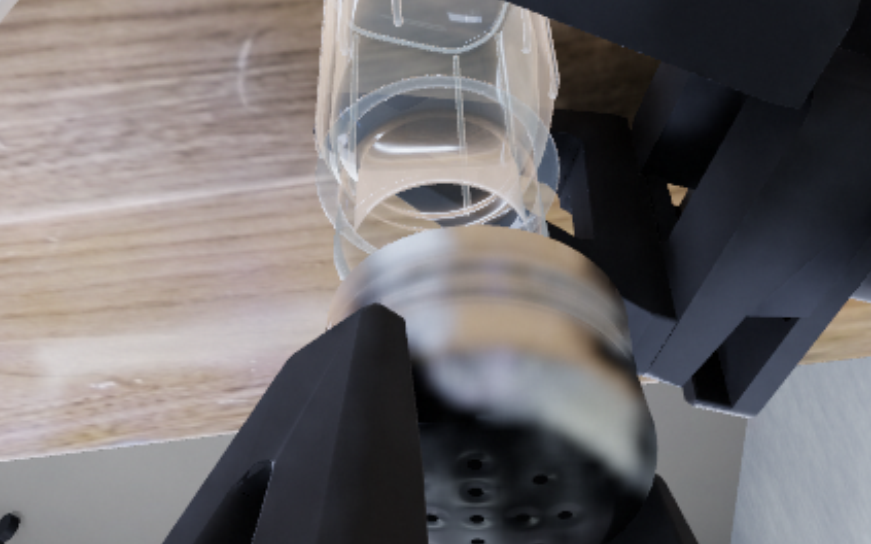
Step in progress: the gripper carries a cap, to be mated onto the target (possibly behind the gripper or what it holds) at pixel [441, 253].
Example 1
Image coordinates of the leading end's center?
(477, 336)

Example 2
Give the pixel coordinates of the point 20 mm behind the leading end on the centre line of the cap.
(477, 504)

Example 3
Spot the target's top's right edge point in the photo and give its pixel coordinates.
(550, 245)

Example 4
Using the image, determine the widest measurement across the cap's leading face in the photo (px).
300 px

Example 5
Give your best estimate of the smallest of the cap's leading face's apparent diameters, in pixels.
203 px

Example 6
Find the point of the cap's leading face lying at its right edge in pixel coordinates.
(628, 333)

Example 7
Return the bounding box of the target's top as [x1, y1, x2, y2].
[334, 169, 548, 325]

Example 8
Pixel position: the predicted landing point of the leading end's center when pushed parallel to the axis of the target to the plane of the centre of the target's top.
(465, 205)

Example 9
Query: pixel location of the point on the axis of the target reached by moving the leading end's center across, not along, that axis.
(448, 385)

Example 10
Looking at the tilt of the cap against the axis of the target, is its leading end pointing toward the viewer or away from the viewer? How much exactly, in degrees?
Away, 1°

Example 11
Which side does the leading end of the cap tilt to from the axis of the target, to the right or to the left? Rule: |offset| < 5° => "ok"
ok

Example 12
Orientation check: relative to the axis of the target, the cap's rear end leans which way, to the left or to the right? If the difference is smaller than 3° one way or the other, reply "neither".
Left

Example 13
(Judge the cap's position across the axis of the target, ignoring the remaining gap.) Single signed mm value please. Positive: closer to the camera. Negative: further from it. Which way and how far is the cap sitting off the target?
8.4
